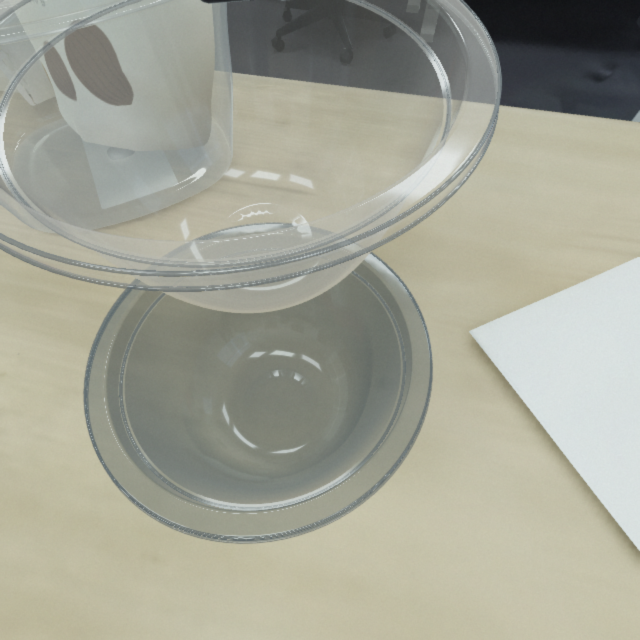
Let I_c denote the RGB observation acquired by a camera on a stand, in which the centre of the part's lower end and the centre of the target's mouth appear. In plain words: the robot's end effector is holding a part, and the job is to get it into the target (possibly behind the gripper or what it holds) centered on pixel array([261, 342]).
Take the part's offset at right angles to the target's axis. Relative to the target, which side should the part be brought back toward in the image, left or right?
Left
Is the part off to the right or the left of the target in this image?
The right
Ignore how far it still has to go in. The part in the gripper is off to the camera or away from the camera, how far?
Away from the camera, 29.9 mm.
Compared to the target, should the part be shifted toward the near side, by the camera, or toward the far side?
Toward the near side, 29.9 mm.
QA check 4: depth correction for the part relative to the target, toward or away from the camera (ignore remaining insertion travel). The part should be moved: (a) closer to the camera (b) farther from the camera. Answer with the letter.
a
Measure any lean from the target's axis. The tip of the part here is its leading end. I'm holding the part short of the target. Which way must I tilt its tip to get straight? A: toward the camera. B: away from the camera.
A
